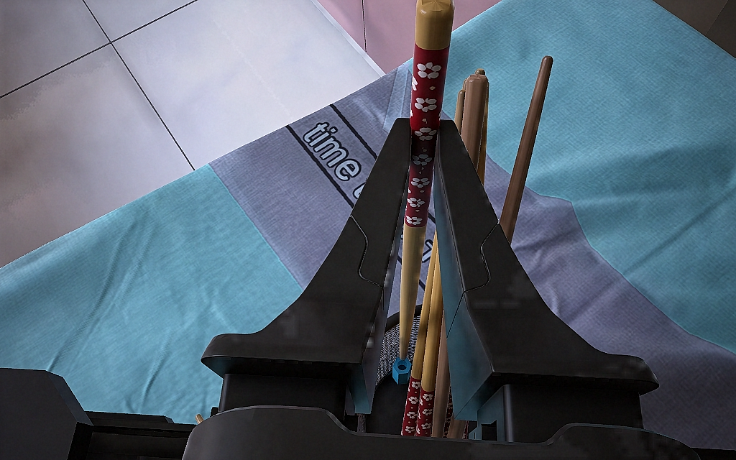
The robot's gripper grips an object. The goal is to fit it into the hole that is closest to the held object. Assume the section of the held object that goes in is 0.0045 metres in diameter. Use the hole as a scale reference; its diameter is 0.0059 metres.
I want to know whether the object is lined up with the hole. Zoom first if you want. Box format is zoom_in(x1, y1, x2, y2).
zoom_in(360, 310, 460, 410)
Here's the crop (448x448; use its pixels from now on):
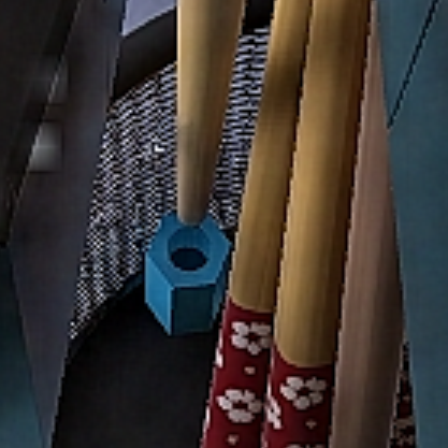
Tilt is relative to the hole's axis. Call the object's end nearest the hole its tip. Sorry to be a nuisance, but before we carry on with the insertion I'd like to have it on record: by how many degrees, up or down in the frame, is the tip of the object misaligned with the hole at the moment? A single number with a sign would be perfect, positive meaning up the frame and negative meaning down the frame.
-4°
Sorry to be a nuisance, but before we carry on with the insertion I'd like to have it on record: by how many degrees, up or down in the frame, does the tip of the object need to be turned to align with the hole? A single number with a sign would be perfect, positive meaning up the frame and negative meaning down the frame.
+4°
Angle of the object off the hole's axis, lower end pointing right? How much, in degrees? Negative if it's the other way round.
-1
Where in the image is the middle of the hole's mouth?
[189, 248]
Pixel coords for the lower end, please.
[191, 213]
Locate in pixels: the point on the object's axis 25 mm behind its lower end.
[197, 150]
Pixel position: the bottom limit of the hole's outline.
[189, 271]
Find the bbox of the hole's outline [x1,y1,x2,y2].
[166, 226, 211, 271]
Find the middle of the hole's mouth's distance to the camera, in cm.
34.6 cm
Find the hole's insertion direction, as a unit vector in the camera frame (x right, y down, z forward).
[0.04, 0.43, 0.90]
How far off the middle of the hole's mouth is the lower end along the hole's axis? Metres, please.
Unclear when looking along the axis: about 0.008 to 0.044 m. A look from the side would help.
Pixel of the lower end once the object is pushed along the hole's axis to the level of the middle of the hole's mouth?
[189, 244]
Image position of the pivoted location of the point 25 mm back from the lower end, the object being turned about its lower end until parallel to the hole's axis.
[195, 165]
